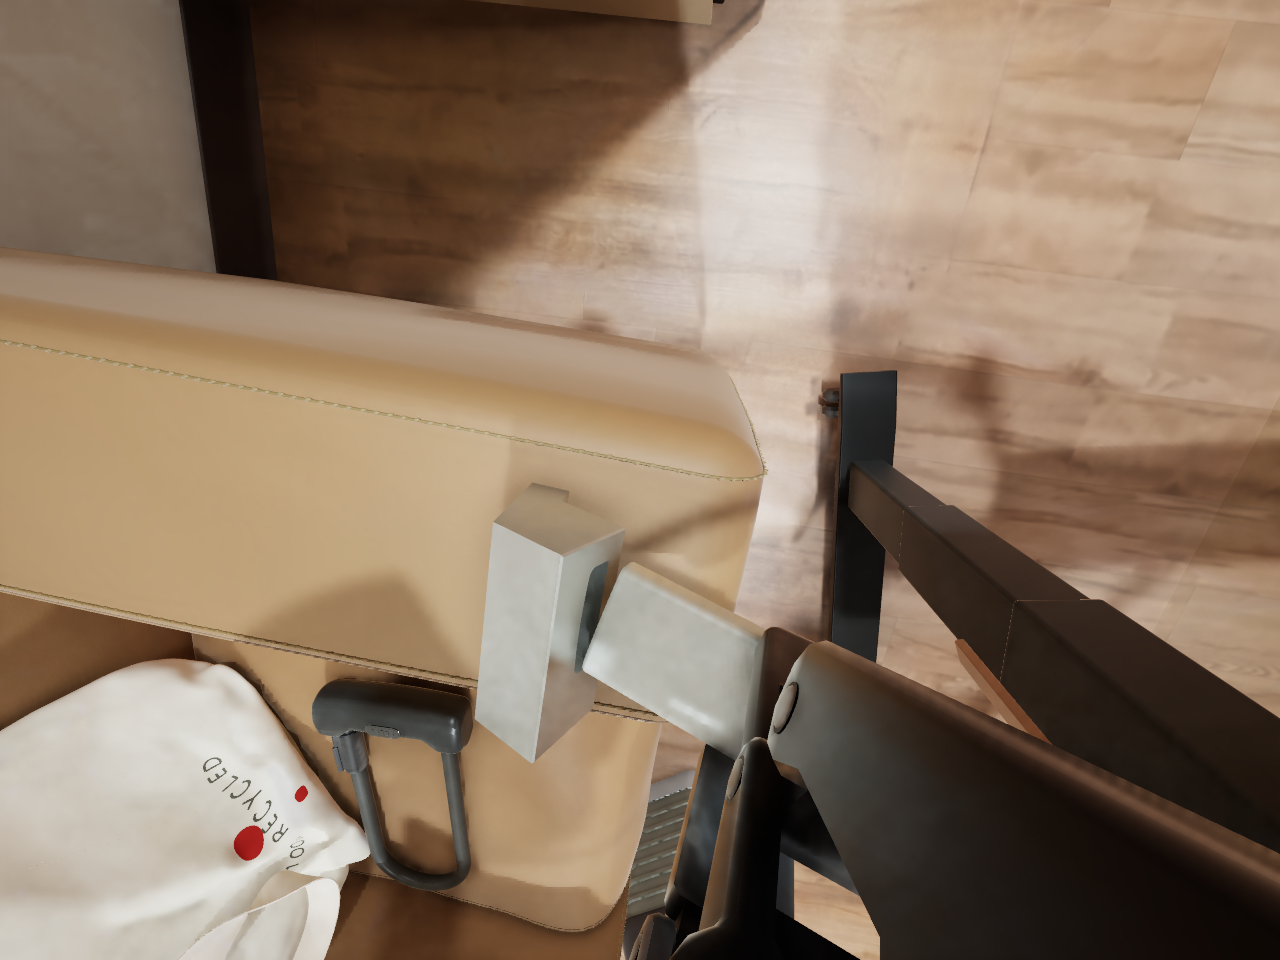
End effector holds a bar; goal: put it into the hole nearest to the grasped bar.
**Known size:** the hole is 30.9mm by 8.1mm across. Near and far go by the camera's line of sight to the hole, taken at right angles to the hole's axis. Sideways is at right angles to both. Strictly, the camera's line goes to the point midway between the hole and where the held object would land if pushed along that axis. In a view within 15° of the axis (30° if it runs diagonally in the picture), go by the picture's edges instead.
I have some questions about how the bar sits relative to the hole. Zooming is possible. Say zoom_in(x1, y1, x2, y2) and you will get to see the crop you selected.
zoom_in(500, 520, 740, 760)
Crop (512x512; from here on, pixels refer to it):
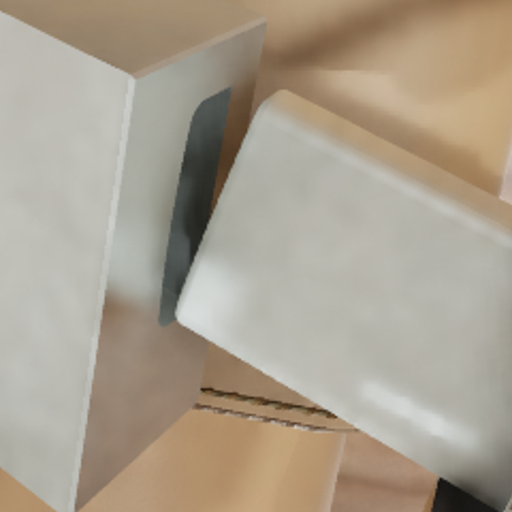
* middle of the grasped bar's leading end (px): [220, 204]
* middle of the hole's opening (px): [192, 212]
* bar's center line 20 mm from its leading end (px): [374, 289]
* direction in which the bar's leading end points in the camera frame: [-0.88, -0.41, 0.24]
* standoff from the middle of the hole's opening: 3.0 mm
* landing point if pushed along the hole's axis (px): [200, 193]
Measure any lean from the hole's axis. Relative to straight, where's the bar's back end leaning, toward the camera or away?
It's leaning away from the camera.
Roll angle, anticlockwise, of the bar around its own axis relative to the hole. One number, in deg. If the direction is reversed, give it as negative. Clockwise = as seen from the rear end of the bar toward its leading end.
-10
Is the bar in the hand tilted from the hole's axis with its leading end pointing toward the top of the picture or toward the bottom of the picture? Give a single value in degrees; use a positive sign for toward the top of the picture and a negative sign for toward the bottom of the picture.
0
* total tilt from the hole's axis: 15 degrees
